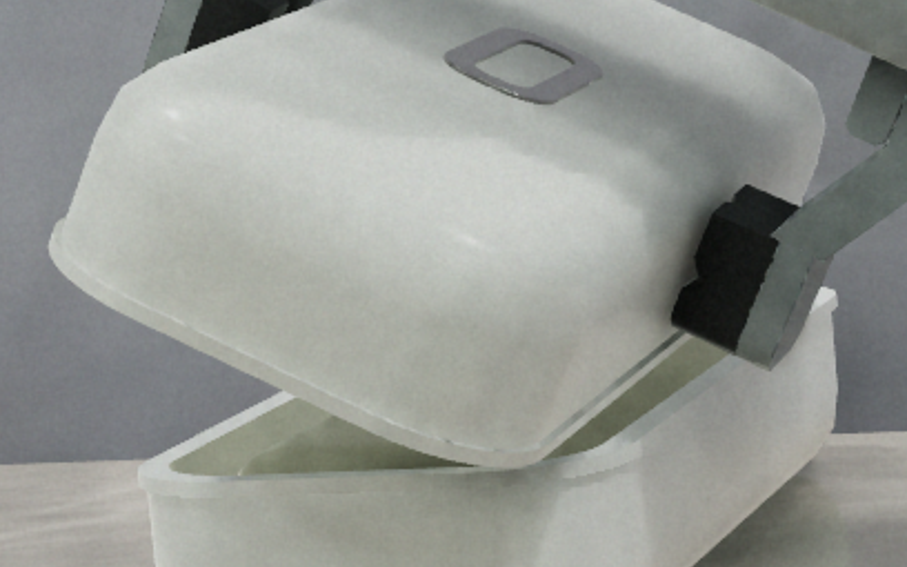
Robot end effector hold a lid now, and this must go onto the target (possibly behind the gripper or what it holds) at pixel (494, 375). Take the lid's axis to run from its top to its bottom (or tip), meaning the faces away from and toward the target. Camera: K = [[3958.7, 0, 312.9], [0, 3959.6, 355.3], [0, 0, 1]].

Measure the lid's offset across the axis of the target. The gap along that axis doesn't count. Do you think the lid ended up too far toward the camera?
Yes
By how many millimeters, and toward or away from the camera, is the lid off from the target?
17 mm toward the camera.
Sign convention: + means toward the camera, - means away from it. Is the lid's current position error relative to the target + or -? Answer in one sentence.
The error is +.
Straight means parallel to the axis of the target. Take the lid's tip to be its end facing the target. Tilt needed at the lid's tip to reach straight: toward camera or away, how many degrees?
Toward, 12°
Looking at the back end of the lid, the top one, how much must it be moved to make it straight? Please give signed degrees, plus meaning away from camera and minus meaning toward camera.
+12°
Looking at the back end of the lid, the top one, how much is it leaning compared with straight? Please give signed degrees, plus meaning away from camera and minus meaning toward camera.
-12°
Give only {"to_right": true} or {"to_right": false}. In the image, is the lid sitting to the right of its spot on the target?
{"to_right": false}
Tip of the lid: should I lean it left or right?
Right.
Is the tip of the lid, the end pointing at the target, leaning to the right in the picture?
No
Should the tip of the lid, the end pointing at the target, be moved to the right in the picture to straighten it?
Yes
